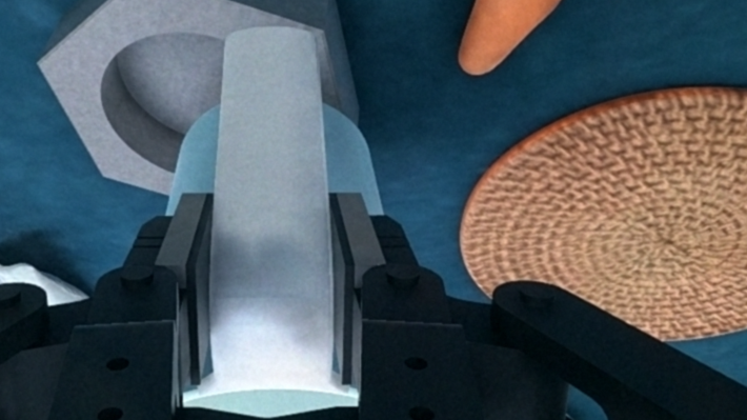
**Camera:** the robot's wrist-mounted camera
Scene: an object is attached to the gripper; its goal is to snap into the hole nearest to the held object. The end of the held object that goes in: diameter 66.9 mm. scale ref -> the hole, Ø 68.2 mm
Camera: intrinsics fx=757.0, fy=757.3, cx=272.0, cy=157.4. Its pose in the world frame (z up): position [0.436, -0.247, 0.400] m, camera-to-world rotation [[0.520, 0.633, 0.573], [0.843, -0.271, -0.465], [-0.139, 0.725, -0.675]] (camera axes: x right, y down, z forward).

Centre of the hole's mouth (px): (199, 113)
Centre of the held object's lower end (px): (274, 160)
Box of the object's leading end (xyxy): [181, 89, 368, 220]
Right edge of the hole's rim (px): (297, 137)
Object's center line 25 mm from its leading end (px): (274, 216)
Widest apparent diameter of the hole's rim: 203 px
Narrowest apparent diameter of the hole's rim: 142 px
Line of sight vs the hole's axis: 46°
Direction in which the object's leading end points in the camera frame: [0.00, -0.71, 0.70]
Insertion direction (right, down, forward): [0.14, -0.73, 0.67]
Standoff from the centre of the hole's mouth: 6.2 mm
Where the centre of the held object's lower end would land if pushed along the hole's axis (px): (276, 147)

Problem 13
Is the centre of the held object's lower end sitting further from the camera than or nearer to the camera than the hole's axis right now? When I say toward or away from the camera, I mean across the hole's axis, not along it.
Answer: Further

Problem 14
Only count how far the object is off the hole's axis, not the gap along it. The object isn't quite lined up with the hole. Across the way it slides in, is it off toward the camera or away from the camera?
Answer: away

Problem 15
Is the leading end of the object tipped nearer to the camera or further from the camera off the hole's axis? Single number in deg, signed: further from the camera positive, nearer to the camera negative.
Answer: +3

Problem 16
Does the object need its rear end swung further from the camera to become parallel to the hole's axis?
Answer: Yes

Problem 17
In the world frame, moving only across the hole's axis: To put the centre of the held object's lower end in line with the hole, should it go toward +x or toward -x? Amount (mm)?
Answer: 24.7 mm -x

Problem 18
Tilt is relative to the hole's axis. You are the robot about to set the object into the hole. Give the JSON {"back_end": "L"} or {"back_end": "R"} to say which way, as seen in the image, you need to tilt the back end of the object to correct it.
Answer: {"back_end": "L"}

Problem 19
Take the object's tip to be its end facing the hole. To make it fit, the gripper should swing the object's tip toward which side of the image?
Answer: Right

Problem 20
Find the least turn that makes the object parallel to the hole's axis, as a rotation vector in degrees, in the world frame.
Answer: [8, -3, 0]

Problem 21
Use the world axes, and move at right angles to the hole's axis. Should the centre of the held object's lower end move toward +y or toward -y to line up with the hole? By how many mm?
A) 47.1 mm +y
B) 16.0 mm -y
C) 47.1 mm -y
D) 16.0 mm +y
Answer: B
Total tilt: 8°
